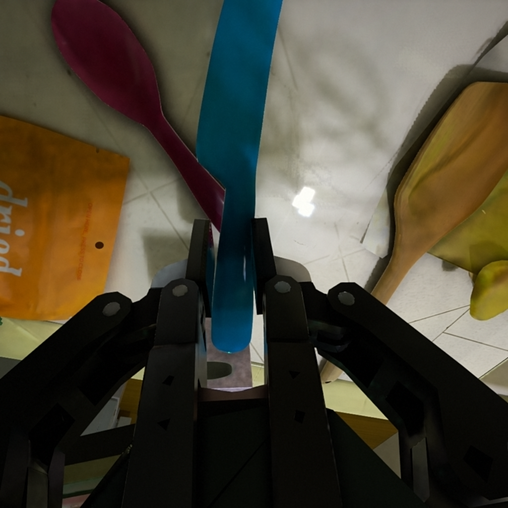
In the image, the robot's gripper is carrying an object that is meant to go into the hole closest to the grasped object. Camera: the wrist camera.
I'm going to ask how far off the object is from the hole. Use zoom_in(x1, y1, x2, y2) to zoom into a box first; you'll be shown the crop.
zoom_in(130, 210, 350, 430)
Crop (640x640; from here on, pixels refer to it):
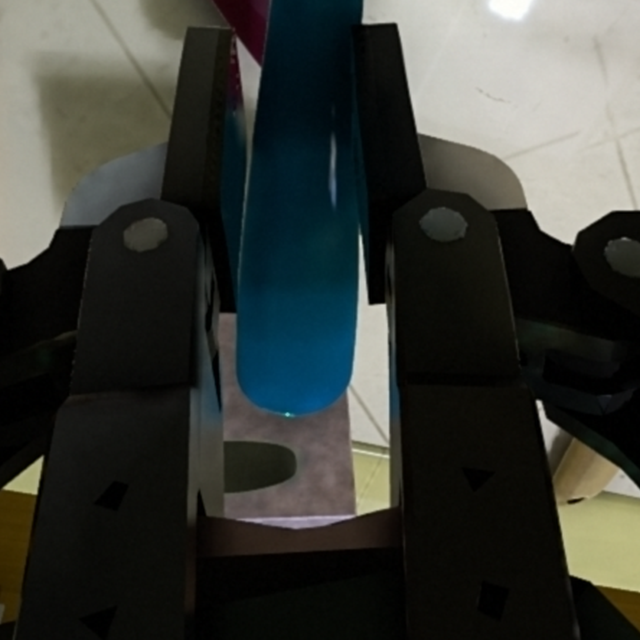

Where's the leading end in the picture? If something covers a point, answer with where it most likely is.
(293, 409)

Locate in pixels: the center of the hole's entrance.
(230, 466)

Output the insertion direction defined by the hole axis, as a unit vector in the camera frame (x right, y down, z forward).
[-0.07, 0.82, 0.57]

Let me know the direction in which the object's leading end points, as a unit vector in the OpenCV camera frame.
[-0.08, 0.85, 0.52]

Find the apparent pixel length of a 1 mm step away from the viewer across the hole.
4.4

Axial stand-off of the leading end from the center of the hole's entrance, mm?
12.7 mm

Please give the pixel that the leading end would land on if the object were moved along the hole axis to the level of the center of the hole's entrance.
(291, 446)

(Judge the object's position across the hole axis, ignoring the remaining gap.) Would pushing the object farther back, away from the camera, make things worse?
Yes

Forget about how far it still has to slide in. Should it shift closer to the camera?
Yes

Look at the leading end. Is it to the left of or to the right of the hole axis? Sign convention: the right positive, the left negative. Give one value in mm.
12.7

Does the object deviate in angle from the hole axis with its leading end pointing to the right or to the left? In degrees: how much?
Left, 0.4°

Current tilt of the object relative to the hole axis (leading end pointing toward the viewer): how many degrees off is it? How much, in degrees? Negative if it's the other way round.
3.6
